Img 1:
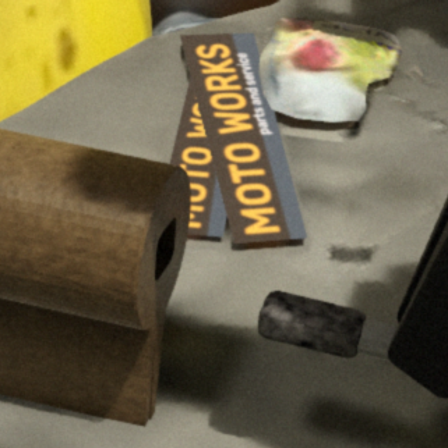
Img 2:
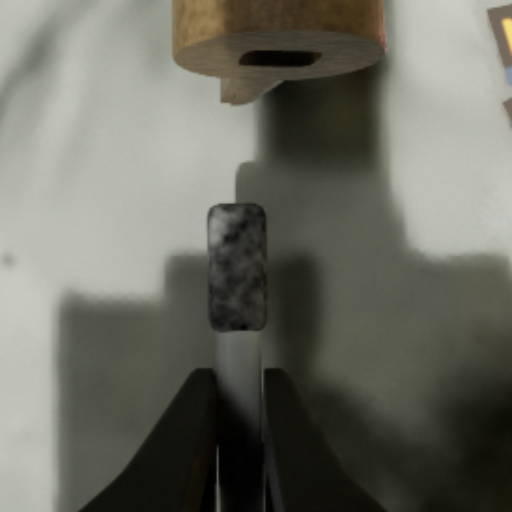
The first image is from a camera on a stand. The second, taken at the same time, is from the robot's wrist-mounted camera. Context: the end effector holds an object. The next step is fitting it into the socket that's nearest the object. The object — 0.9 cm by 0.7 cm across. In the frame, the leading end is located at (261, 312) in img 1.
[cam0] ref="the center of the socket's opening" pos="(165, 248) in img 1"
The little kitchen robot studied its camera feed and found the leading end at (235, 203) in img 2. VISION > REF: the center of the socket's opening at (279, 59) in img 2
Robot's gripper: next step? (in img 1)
Turn the object 4 deg clockwise, as seen from its back end. Shift the object 8.0 mm toward the top of the picture and 2.5 mm to the far side. Then slide it straight in.
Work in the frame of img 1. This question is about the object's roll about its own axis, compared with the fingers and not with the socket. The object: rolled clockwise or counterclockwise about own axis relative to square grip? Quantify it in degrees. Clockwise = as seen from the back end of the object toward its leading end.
6 deg clockwise
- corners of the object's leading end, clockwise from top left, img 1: (269, 286), (265, 313), (254, 338), (257, 310)
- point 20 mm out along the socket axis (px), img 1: (263, 270)
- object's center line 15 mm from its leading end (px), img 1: (337, 330)
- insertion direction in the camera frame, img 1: [-0.97, -0.21, 0.09]
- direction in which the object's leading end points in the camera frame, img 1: [-0.97, -0.22, 0.09]
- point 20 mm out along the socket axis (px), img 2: (283, 189)
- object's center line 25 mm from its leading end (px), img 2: (238, 361)
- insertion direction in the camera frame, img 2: [-0.03, -0.98, 0.21]
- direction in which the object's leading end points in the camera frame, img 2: [-0.02, -0.98, 0.20]
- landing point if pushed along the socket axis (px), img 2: (233, 66)
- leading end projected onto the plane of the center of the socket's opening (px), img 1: (153, 288)
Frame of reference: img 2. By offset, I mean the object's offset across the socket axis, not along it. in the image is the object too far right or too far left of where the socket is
too far left
